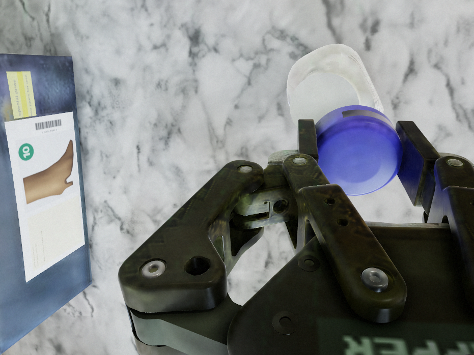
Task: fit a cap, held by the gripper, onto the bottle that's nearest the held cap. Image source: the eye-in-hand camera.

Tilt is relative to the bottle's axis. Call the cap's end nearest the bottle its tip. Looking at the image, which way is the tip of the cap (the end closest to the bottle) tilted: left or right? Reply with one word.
left
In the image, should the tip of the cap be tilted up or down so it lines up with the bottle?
down
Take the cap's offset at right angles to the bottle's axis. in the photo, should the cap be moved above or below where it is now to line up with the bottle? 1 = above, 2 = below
1
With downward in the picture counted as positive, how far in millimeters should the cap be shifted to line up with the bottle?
-14 mm
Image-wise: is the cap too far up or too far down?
Too far down
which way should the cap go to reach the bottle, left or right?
left
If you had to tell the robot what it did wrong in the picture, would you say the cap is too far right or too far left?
I'd say it's too far right.
